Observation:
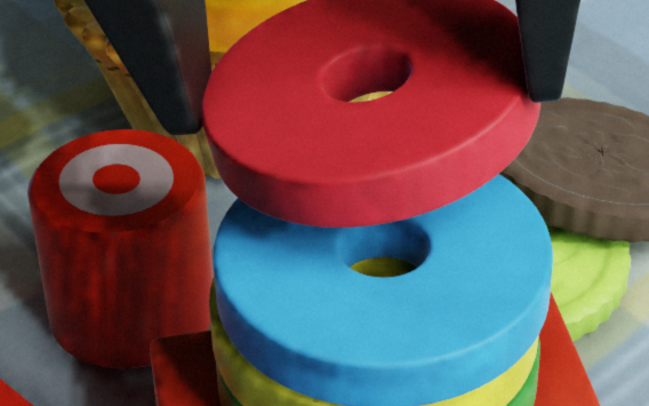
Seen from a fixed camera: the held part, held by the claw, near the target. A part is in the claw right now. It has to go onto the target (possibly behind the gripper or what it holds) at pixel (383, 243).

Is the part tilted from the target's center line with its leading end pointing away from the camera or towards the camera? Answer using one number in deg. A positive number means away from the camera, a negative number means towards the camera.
0
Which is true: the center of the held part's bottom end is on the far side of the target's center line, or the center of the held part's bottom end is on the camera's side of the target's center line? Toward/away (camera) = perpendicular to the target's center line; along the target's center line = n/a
Far side
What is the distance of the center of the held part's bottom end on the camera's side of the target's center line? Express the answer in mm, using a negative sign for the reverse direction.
-13.9
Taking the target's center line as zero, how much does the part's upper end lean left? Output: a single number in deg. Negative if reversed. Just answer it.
11
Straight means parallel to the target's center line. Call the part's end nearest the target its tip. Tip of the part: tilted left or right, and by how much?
Right by 11°
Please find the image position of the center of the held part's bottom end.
[376, 120]
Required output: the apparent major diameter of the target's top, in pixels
341
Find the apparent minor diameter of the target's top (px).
223
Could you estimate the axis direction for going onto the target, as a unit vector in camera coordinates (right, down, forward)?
[-0.02, 0.78, 0.62]
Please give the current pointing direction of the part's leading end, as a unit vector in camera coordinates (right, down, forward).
[0.17, 0.77, 0.62]
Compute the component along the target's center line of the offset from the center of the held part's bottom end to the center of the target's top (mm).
9.5
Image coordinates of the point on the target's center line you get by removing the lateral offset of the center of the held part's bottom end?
[383, 186]
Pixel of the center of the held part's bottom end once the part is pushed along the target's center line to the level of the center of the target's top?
[376, 176]
